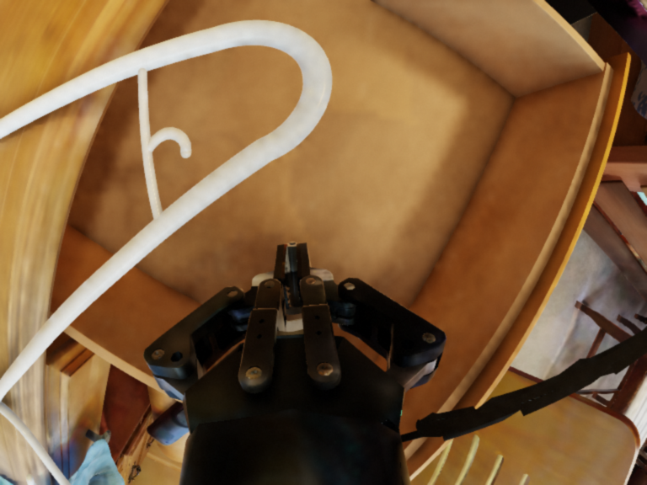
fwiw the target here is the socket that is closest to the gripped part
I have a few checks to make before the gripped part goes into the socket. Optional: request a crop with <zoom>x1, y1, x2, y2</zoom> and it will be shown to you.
<zoom>260, 230, 360, 330</zoom>
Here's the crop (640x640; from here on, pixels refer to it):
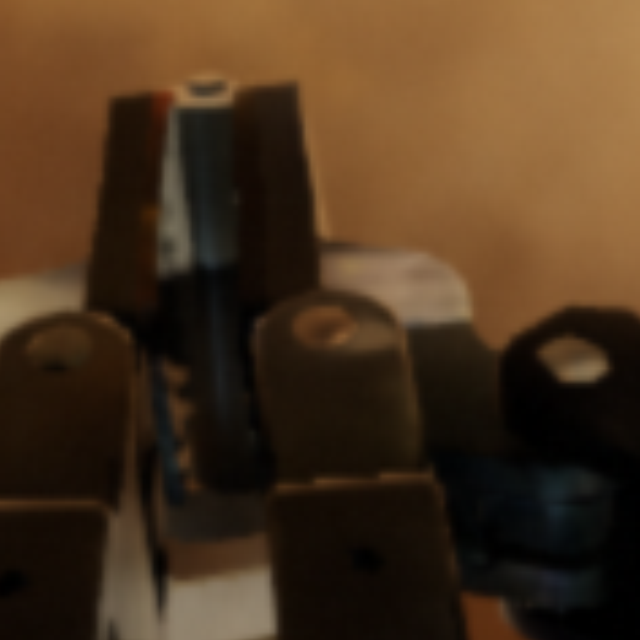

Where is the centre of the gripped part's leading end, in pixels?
(240, 477)

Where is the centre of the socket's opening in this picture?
(218, 513)

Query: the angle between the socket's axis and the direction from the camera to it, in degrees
68°

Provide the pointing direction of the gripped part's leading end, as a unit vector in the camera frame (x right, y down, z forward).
[0.05, 0.96, 0.29]

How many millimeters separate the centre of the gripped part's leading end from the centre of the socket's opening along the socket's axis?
3.0 mm

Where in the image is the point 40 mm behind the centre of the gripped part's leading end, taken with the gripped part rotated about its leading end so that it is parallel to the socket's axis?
(209, 107)

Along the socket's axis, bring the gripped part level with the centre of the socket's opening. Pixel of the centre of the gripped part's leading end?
(243, 503)

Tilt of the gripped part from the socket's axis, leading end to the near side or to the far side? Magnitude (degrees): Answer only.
far side, 6°

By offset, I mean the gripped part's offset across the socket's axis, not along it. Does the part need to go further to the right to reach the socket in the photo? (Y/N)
N
